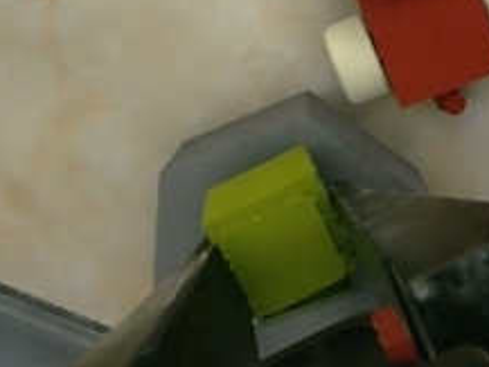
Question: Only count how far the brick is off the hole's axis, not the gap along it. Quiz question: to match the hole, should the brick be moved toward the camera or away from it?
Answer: Away from it

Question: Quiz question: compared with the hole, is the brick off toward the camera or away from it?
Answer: Toward it

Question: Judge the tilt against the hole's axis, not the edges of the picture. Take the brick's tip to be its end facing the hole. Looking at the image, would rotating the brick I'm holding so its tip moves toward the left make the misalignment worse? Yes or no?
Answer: Yes

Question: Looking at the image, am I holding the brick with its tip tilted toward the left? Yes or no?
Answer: Yes

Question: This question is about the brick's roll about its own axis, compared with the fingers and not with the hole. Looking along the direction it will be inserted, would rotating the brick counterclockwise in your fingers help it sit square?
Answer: No

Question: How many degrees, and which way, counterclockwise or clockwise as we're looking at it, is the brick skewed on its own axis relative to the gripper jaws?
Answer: 2 degrees counterclockwise

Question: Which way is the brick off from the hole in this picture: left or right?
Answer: left

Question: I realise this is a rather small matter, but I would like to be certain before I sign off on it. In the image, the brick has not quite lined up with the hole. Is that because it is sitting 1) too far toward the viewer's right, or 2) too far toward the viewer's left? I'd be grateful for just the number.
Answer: 2

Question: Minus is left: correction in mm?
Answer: 5.7 mm
